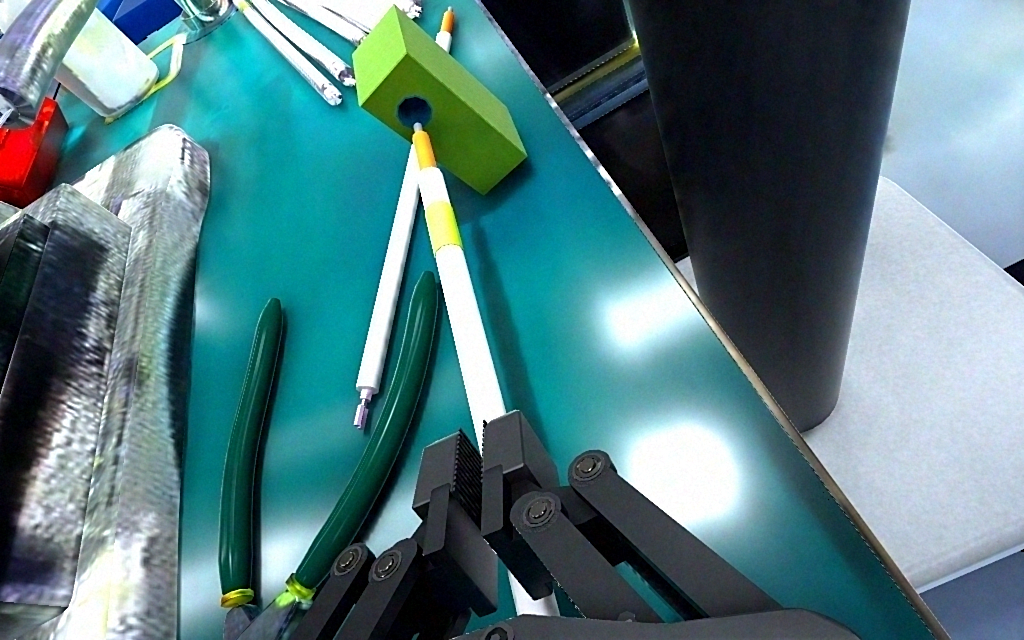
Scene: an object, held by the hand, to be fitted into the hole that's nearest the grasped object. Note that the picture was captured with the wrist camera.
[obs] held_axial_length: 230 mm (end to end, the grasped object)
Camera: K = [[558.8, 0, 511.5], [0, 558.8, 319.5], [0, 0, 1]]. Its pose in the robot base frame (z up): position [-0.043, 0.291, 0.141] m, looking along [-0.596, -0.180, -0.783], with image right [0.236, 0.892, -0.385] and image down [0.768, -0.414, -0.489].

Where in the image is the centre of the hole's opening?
(414, 112)

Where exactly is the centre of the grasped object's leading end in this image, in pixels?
(417, 125)

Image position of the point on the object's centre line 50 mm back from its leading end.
(444, 235)

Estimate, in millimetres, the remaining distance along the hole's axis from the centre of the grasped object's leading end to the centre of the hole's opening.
1 mm

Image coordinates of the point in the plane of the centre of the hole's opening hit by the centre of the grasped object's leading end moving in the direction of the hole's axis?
(416, 122)

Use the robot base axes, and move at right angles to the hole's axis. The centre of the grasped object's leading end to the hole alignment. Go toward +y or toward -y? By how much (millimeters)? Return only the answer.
+y, 1 mm

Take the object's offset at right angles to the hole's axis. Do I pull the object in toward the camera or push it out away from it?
Pull it in toward the camera, 4 mm.

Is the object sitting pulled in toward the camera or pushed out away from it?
Pushed out away from the camera, 4 mm.

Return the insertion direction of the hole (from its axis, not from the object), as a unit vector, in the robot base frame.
[-1.00, 0.00, 0.00]

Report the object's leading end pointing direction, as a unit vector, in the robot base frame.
[-1.00, 0.02, 0.06]

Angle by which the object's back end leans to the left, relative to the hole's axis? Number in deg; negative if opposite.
0

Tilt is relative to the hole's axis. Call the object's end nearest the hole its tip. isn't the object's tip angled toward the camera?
yes

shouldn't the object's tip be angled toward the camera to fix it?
no
